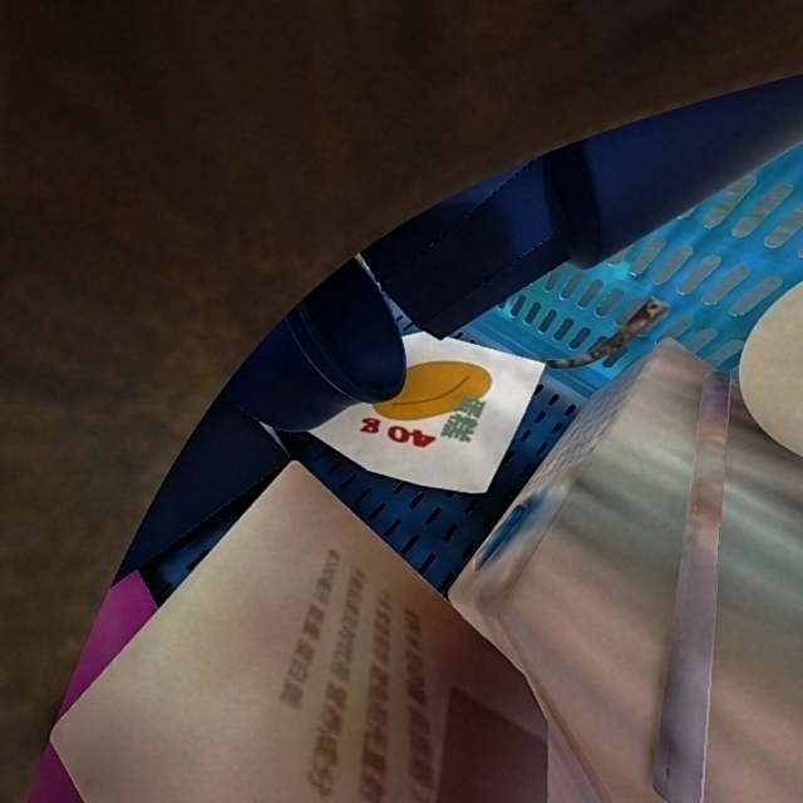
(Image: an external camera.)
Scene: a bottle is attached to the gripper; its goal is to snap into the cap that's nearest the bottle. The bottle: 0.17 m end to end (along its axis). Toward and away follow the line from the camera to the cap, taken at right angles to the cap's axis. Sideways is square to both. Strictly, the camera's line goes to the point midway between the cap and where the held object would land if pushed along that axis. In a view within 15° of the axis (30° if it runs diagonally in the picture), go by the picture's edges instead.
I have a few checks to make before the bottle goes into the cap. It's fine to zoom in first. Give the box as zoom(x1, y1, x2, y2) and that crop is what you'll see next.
zoom(120, 70, 560, 510)
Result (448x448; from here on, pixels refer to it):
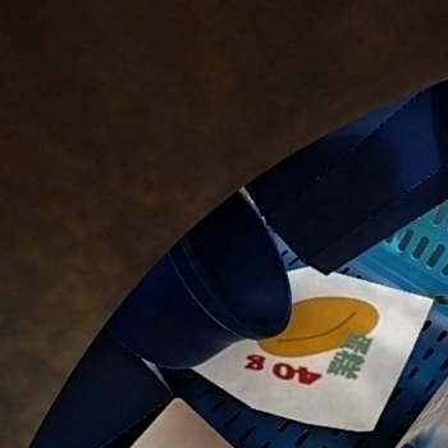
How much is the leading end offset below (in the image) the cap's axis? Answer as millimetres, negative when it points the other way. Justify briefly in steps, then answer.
Leading end at (283, 197), cap at (245, 251)
Gap along the axis ≈ 15.4 mm
Pushed straight in, it lands at (232, 229)
Its miss has a component of 25.6 px toward the top of the picture
Scale that way ≈ 4.13 px/mm
Offset = 25.6 / 4.13 = 6.2 mm
=> -6.2
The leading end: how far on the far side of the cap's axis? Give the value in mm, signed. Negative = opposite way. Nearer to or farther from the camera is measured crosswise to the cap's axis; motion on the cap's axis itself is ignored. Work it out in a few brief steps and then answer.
Leading end at (283, 197), cap at (245, 251)
Gap along the axis ≈ 15.4 mm
Pushed straight in, it lands at (232, 229)
Its miss has a component of 0.7 px nearer to the camera
Scale that way ≈ 1.68 px/mm
Offset = 0.7 / 1.68 = 0.4 mm
=> -0.4
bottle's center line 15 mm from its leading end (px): (339, 149)
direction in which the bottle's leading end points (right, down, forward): [-0.78, 0.43, 0.46]
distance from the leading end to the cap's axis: 6.2 mm
